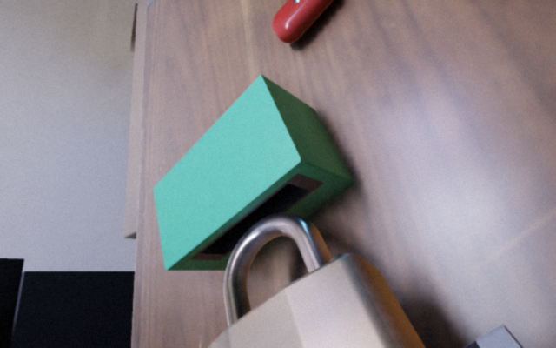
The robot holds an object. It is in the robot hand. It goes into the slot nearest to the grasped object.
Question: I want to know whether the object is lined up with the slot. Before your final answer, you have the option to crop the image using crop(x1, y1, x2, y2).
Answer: crop(130, 58, 420, 348)
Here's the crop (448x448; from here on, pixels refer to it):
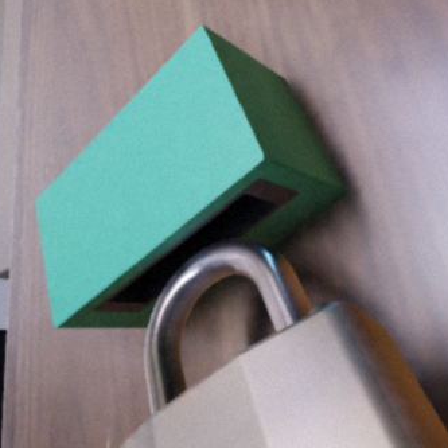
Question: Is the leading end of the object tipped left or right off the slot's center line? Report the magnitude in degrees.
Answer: 1° right
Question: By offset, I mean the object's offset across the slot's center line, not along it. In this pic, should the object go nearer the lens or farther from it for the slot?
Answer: Farther
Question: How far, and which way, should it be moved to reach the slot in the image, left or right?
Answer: 1.7 mm left
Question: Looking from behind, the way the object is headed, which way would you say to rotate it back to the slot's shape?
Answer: Counterclockwise.
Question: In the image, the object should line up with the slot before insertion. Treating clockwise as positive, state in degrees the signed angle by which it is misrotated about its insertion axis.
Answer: +9°
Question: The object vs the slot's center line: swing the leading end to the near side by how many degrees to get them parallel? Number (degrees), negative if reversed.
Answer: 17
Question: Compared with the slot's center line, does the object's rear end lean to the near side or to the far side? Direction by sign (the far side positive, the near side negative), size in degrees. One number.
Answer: -17
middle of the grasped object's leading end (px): (198, 258)
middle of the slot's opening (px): (189, 255)
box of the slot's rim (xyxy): [107, 193, 279, 303]
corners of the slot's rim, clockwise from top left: (107, 301), (244, 193), (279, 204), (146, 303)
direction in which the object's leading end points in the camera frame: [-0.26, -0.61, 0.75]
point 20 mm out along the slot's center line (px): (217, 343)
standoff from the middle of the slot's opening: 2.2 mm
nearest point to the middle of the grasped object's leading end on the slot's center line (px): (191, 264)
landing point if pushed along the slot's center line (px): (195, 249)
